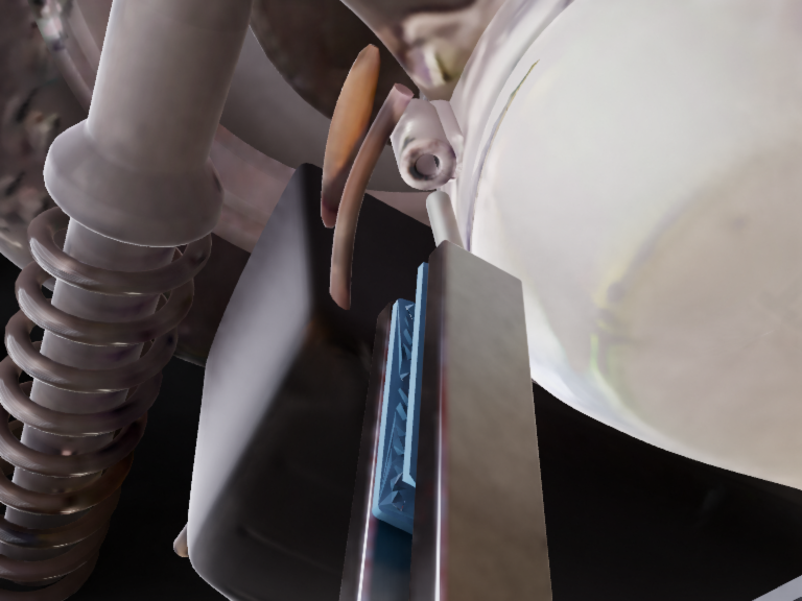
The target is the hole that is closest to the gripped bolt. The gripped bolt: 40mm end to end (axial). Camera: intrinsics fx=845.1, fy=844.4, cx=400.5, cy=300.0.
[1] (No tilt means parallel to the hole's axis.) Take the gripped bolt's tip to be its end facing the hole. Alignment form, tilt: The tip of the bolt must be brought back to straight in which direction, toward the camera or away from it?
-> The tip must be brought back 7° away from the camera.
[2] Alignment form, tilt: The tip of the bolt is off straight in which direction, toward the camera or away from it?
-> The tip is off straight by 7° toward the camera.
